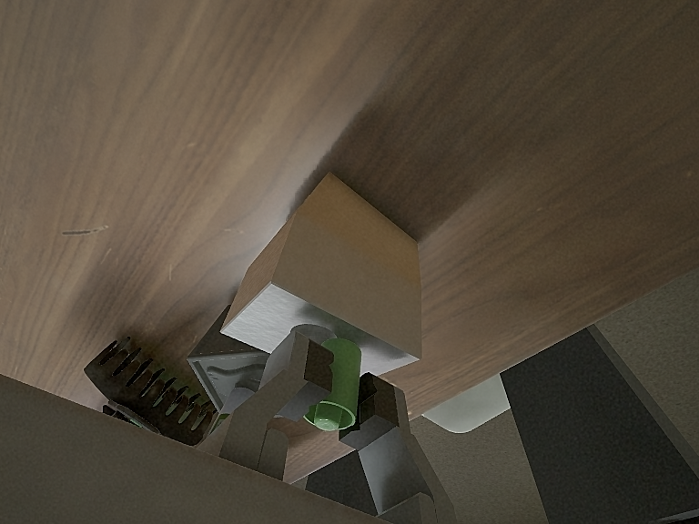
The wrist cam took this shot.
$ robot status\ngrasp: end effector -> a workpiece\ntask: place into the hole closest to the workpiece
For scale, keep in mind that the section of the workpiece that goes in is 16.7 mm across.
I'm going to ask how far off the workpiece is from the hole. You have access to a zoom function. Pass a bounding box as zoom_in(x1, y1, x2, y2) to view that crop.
zoom_in(280, 290, 460, 470)
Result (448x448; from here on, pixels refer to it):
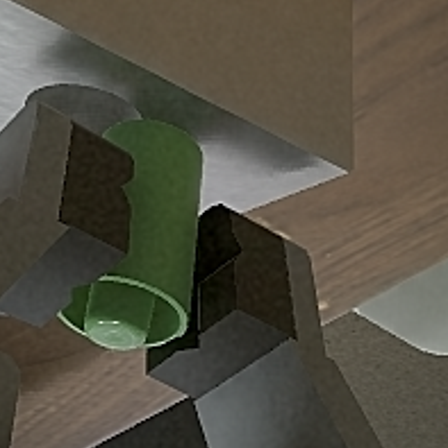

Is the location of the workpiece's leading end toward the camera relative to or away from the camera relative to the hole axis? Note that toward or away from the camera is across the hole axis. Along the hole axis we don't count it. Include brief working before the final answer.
Leading end at (151, 152), hole at (83, 115)
Gap along the axis ≈ 5.3 mm
Pushed straight in, it lands at (156, 120)
Its miss has a component of 9.1 px toward the camera
Scale that way ≈ 3.15 px/mm
Offset = 9.1 / 3.15 = 2.9 mm
Final answer: Toward

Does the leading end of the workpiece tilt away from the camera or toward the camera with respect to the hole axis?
Away

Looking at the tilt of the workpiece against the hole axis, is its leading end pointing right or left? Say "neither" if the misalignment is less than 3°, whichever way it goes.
neither

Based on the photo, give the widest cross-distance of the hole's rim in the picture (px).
120 px

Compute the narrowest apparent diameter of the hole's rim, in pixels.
56 px

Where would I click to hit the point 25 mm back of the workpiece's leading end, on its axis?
(117, 320)

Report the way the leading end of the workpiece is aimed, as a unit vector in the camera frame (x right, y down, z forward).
[0.14, -0.61, 0.78]

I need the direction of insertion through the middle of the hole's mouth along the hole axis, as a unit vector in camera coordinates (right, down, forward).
[0.14, -0.74, 0.65]

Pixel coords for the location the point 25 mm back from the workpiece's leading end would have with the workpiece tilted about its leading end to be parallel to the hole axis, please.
(120, 334)
